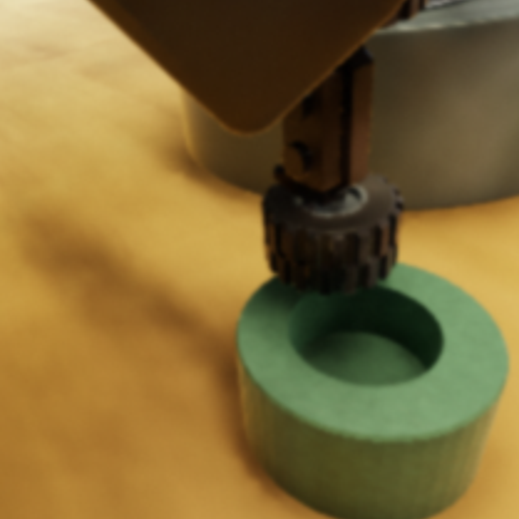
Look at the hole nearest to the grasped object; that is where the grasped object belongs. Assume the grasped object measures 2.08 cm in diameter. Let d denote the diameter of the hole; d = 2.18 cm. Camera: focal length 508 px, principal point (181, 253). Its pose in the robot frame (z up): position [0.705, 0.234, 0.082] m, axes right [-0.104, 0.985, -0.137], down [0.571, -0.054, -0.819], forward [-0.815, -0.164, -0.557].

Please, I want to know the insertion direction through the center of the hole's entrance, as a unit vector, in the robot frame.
[0.00, 0.00, -1.00]
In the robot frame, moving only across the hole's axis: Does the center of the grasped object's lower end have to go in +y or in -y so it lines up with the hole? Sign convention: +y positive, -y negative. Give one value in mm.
+3.2
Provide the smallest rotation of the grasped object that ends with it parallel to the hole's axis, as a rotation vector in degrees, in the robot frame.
[-1, -3, 0]
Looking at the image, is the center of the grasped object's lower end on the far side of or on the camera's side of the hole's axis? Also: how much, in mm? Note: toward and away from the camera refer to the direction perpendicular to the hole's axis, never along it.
far side, 12.1 mm
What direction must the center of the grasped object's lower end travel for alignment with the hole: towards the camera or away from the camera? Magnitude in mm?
towards, 12.1 mm
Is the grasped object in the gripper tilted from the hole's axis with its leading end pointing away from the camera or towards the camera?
away
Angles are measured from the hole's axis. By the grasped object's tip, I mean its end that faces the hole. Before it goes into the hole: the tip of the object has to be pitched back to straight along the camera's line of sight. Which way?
Toward the lens
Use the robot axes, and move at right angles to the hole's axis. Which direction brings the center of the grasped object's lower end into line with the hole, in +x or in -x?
+x
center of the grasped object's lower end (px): (328, 255)
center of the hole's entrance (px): (362, 328)
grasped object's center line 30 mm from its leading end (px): (331, 75)
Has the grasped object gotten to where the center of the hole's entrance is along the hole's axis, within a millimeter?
no
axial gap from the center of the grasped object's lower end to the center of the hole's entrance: 4.4 mm
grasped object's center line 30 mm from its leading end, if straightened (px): (334, 70)
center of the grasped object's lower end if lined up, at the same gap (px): (363, 306)
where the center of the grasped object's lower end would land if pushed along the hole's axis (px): (328, 277)
